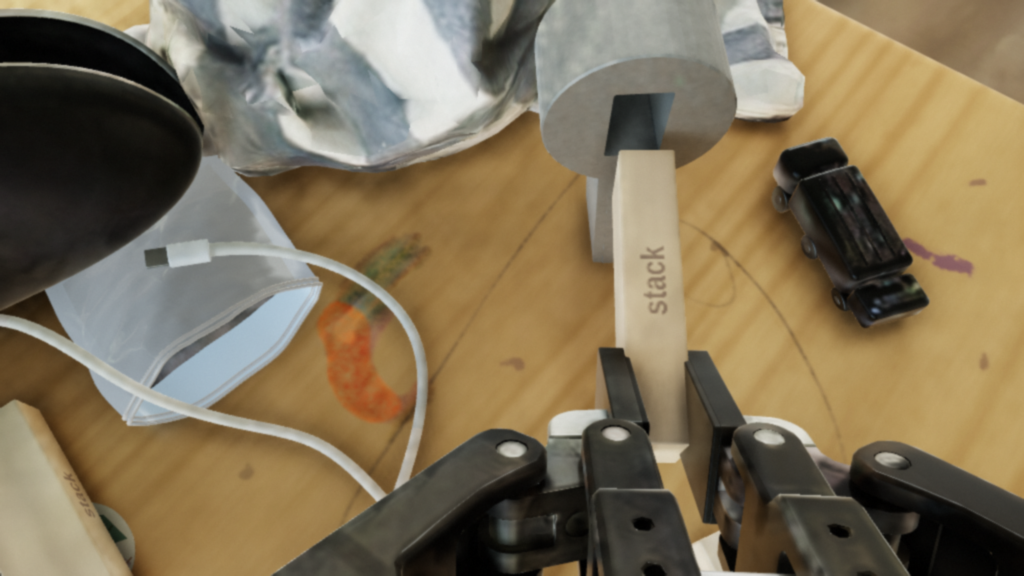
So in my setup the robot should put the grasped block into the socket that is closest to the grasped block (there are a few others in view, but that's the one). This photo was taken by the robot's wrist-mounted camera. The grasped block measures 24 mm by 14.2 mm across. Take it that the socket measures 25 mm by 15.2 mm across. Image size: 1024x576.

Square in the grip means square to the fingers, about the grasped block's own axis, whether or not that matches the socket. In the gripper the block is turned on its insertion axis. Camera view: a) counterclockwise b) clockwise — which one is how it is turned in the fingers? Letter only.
a
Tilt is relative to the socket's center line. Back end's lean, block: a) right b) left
b
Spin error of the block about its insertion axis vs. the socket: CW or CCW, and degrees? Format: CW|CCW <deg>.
CCW 2
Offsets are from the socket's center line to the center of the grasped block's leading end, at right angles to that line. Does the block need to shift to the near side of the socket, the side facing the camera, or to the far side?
near
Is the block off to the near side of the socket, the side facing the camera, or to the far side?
far
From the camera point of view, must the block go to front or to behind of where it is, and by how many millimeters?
To front, 12.2 mm
